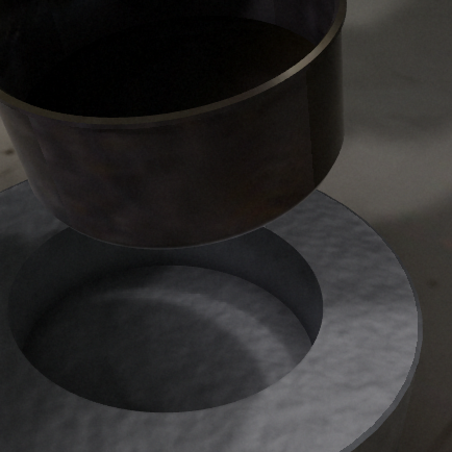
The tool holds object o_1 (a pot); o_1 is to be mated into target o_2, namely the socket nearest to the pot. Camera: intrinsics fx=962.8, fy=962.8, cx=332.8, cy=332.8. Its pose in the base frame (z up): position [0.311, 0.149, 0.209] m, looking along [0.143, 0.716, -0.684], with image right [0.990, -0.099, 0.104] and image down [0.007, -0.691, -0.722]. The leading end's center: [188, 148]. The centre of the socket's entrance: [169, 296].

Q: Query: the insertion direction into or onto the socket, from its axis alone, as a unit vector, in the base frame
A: [0.00, 0.00, -1.00]
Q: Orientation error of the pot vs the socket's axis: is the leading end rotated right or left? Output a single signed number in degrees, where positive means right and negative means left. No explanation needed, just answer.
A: +10
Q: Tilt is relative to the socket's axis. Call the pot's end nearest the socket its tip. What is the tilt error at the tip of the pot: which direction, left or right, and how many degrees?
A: Right, 10°
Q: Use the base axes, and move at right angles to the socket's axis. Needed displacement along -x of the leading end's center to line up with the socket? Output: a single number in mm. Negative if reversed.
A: +4.9
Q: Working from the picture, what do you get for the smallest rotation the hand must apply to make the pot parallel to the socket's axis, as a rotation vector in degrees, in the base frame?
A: [-4, 10, 0]
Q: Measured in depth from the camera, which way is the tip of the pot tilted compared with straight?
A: Away from the camera
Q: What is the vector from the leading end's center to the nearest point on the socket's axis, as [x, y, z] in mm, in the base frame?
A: [-4.9, -17.7, 0.0]
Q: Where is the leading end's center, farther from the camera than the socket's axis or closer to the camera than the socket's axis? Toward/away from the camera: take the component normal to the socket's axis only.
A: farther
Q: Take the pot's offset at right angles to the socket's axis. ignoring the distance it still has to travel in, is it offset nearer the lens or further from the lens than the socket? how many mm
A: further from the lens, 17.6 mm
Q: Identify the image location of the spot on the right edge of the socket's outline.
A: [322, 296]
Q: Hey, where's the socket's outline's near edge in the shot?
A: [169, 412]
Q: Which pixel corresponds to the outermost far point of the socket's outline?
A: [169, 204]
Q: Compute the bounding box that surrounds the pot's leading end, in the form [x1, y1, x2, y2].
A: [36, 63, 340, 253]
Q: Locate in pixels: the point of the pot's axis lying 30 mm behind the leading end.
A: [165, 43]
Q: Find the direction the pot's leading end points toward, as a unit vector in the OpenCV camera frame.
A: [0.07, 0.67, 0.74]
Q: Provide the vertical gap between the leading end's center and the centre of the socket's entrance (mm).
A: 34.9 mm
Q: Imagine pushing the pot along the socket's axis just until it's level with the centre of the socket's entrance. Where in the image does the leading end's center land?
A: [188, 254]
